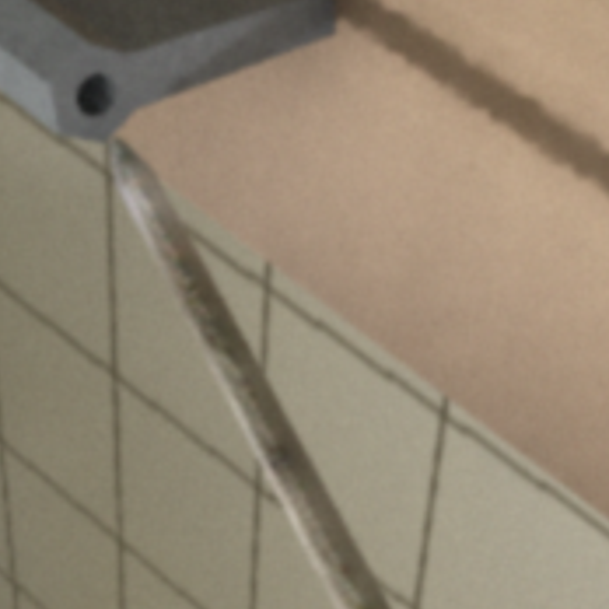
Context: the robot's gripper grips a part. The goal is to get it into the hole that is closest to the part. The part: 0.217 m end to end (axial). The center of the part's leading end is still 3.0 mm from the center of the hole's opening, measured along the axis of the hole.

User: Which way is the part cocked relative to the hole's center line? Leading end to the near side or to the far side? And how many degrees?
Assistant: Far side, 10°
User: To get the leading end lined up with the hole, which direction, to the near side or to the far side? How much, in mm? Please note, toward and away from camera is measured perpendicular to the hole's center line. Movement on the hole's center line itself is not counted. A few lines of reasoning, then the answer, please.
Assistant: Leading end at (116, 143), hole at (96, 94)
Gap along the axis ≈ 3.0 mm
Pushed straight in, it lands at (103, 133)
Its miss has a component of 28.0 px to the far side
Scale that way ≈ 6.0 px/mm
Offset = 28.0 / 6.0 = 4.7 mm
Answer: Near side, 4.7 mm
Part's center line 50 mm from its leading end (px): (245, 385)
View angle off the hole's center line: 43°
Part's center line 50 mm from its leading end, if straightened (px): (360, 331)
